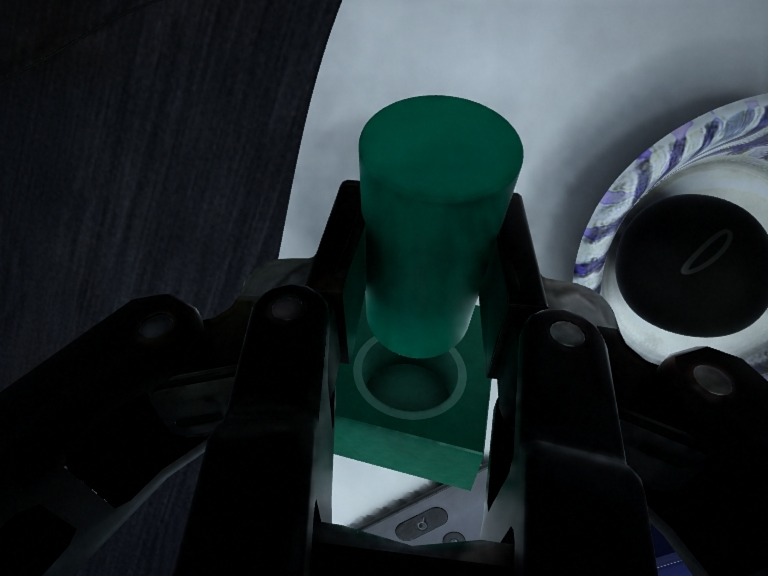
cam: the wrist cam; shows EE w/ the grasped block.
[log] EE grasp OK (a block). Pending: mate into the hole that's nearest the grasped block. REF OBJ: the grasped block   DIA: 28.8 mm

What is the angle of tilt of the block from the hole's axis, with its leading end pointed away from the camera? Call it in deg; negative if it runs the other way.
14
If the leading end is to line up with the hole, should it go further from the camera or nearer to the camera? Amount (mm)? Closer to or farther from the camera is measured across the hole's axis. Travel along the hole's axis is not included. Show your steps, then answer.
Leading end at (417, 312), hole at (409, 369)
Gap along the axis ≈ 30.5 mm
Pushed straight in, it lands at (410, 377)
Its miss has a component of 8.5 px nearer to the camera
Scale that way ≈ 2.45 px/mm
Offset = 8.5 / 2.45 = 3.5 mm
Answer: further, 3.5 mm
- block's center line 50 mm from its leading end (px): (436, 175)
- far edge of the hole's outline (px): (414, 333)
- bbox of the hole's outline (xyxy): [361, 333, 458, 411]
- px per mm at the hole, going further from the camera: 2.4
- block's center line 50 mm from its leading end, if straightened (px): (437, 141)
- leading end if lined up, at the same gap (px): (417, 303)
